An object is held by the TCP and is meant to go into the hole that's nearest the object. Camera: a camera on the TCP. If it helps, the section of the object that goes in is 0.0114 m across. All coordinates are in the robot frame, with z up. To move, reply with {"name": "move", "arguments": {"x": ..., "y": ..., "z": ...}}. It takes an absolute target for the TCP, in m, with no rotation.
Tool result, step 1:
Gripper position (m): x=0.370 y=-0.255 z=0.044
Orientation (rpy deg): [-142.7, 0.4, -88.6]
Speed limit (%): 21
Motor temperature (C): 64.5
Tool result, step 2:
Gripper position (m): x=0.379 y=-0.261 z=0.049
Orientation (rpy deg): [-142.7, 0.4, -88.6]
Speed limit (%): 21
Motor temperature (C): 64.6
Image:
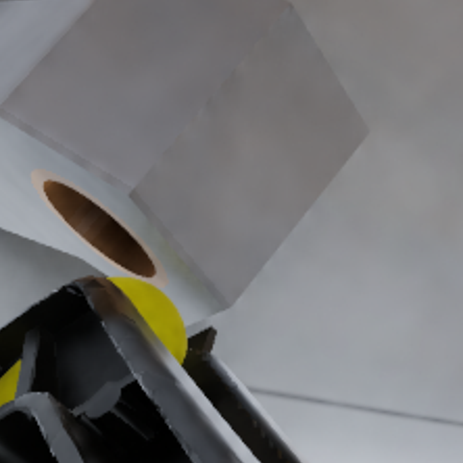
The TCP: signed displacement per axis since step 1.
x=0.009 y=-0.006 z=0.005
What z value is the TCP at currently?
0.049
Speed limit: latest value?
21%
